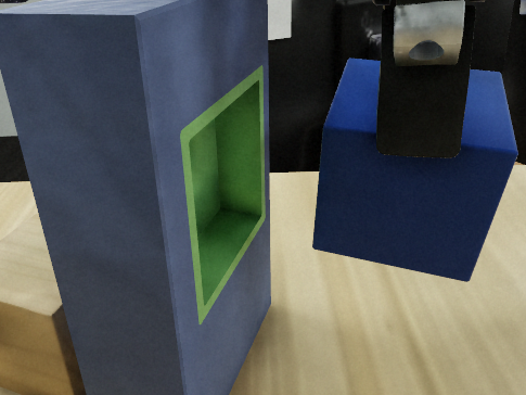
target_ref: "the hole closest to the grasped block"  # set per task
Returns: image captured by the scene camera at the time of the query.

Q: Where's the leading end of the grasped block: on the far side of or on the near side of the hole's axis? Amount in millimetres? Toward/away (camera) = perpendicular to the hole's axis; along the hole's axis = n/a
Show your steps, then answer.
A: Leading end at (330, 151), hole at (233, 186)
Gap along the axis ≈ 25.5 mm
Pushed straight in, it lands at (262, 143)
Its miss has a component of 23.6 px to the far side
Scale that way ≈ 0.89 px/mm
Offset = 23.6 / 0.89 = 26.5 mm
Answer: Far side, 26.5 mm

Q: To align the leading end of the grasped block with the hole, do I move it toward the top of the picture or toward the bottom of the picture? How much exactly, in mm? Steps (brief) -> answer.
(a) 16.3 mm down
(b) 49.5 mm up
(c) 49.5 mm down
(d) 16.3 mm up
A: Leading end at (330, 151), hole at (233, 186)
Gap along the axis ≈ 25.5 mm
Pushed straight in, it lands at (262, 143)
Its miss has a component of 45.8 px toward the top of the picture
Scale that way ≈ 2.81 px/mm
Offset = 45.8 / 2.81 = 16.3 mm
Answer: a

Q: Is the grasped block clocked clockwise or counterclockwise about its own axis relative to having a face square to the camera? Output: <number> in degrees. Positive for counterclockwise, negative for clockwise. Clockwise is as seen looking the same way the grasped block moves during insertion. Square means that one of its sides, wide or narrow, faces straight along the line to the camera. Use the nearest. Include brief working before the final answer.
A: Across its leading end, its midline runs from (324, 205) to (336, 87)
Square to the camera, that would run from (318, 220) to (342, 80)
So it's rolled about 34° counterclockwise
Answer: 34

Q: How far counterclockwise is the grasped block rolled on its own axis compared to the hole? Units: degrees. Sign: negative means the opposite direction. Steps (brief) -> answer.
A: Across its leading end, its midline runs from (324, 205) to (336, 87)
Matched to the hole, that would run from (322, 210) to (338, 83)
So it's rolled about 9° counterclockwise
Answer: 9

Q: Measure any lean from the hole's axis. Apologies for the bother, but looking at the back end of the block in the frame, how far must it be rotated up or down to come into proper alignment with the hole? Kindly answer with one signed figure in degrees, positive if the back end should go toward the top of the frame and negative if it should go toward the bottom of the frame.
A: +2°

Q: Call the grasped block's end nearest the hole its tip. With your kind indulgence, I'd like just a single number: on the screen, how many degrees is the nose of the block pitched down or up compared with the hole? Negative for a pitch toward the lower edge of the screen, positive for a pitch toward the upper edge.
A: +2°

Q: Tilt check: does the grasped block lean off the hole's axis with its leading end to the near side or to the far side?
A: Near side

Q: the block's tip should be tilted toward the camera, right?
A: no

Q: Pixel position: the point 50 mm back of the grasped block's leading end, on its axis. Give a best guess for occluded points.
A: (482, 174)

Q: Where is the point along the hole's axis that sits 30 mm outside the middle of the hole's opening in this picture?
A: (323, 200)

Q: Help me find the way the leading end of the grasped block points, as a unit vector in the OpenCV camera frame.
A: [-0.94, -0.17, 0.30]

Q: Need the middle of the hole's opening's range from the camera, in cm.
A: 16.1 cm

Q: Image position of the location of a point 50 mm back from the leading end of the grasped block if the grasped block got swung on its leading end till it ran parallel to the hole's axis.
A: (485, 169)

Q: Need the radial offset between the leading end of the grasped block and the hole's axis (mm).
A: 31.0 mm
